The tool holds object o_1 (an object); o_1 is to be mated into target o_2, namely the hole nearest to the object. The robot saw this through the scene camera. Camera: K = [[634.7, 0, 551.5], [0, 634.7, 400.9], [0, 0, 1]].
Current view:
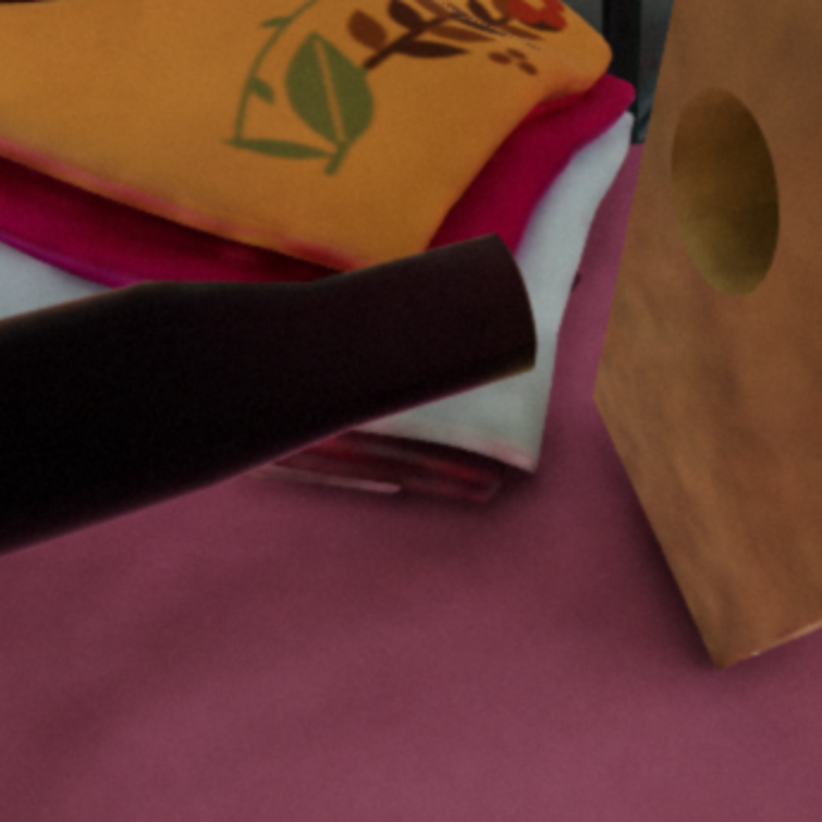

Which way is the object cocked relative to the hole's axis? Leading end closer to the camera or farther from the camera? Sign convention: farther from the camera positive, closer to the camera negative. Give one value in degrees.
0
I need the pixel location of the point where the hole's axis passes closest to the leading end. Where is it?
(518, 243)
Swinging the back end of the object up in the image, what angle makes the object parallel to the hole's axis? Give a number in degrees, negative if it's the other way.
1
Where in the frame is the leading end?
(517, 301)
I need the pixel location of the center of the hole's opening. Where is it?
(718, 197)
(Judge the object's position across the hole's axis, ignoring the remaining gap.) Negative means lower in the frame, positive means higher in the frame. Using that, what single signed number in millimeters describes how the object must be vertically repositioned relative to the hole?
+6.4 mm
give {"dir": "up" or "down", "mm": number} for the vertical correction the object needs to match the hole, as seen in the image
{"dir": "up", "mm": 6.4}
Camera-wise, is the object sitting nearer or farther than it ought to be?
farther
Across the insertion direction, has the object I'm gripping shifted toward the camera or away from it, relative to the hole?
It has shifted away from the camera.
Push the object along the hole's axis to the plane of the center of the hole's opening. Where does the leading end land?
(696, 256)
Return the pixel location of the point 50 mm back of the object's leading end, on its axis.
(83, 417)
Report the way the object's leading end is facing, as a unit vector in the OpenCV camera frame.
[0.94, -0.29, 0.21]
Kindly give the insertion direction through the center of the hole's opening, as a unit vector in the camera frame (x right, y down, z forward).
[0.94, -0.27, 0.21]
